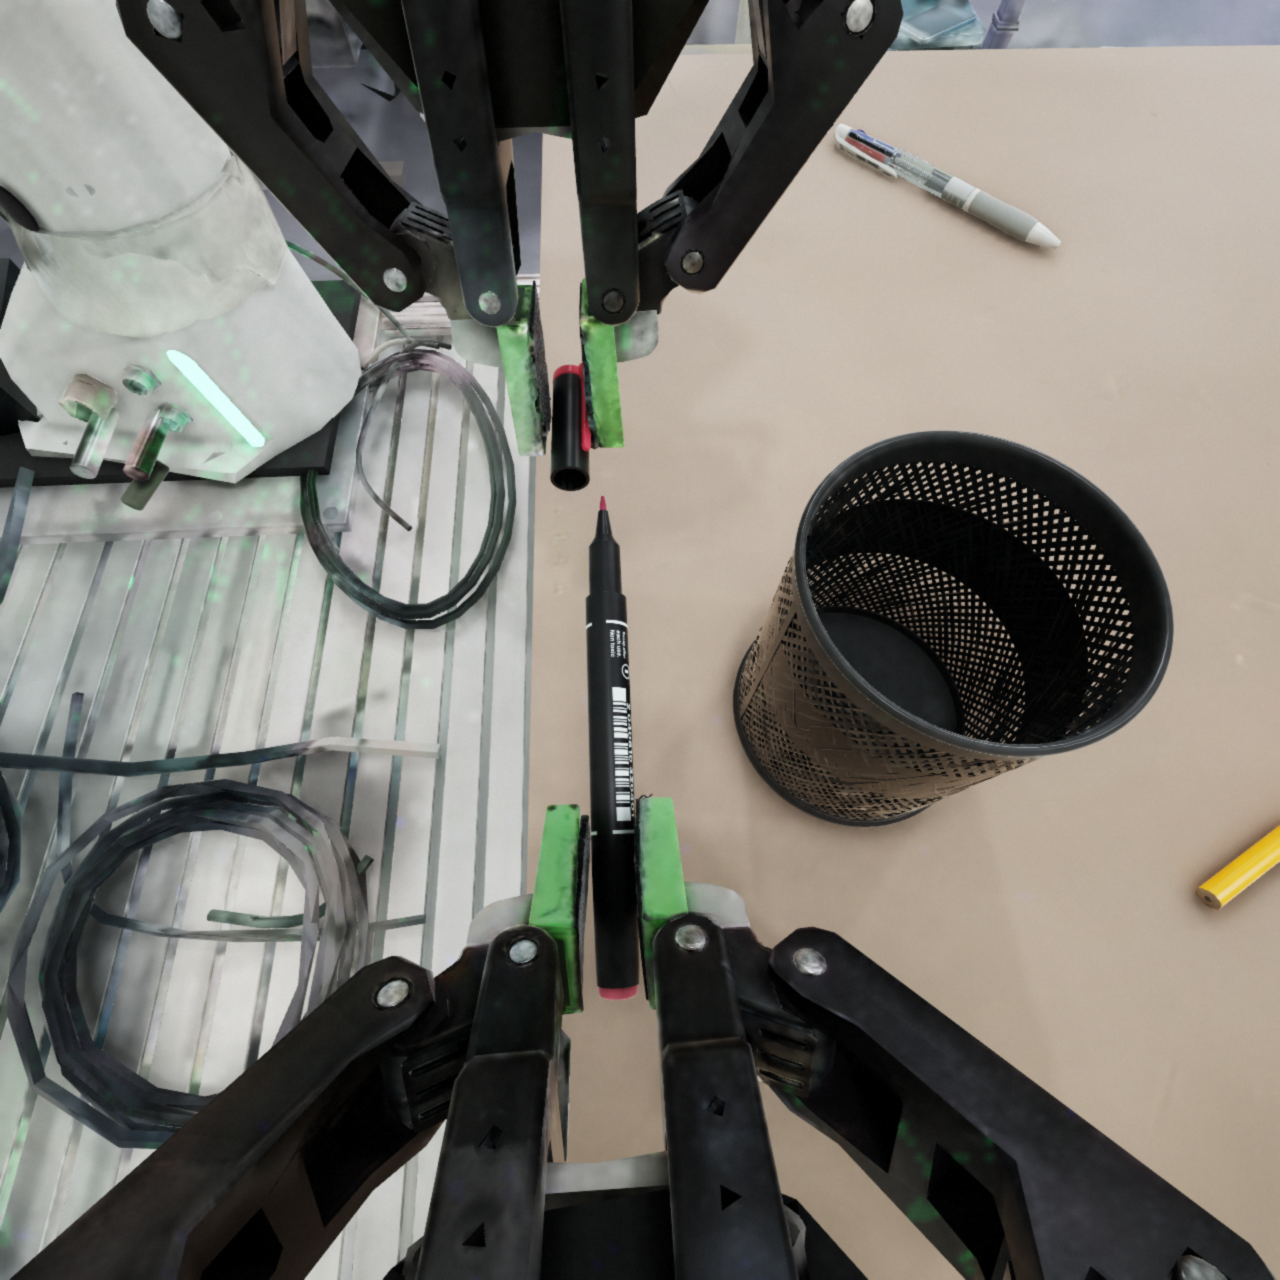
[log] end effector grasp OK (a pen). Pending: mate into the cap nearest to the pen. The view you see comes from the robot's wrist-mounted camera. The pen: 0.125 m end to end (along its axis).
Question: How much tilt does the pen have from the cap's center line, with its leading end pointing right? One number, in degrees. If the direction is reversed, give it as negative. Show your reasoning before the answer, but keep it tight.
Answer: Leading end at [602, 496]
50 mm back along its center line: [608, 668]
If it were straight, that would be at [606, 662]
The difference has a component of 2.7 px right
At about 3.98 px/mm, that's 2.7 / 3.98 = 0.7 mm
Its tail end leans asin(0.7 / 50) = 1° that way, so its leading end points left
Answer: -1

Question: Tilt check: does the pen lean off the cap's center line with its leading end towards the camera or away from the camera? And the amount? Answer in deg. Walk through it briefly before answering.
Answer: If it were straight, the pen would be seen about 54° from end-on
It's seen about 59° from end-on
Its tail end leans 59 - 54 = 5° away from the camera, so its leading end points towards the camera
Answer: Towards, 5 degrees

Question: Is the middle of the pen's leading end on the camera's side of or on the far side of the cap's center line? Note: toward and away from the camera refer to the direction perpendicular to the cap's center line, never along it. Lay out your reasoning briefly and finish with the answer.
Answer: Leading end at [602, 496], cap at [570, 479]
Gap along the axis ≈ 2.9 mm
Pushed straight in, it lands at [602, 487]
Its miss has a component of 8.0 px away from the camera
Scale that way ≈ 2.26 px/mm
Offset = 8.0 / 2.26 = 3.5 mm
Answer: Far side

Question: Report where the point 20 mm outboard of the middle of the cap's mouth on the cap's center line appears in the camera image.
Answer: [569, 541]

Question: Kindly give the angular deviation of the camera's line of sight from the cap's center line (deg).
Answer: 52 degrees
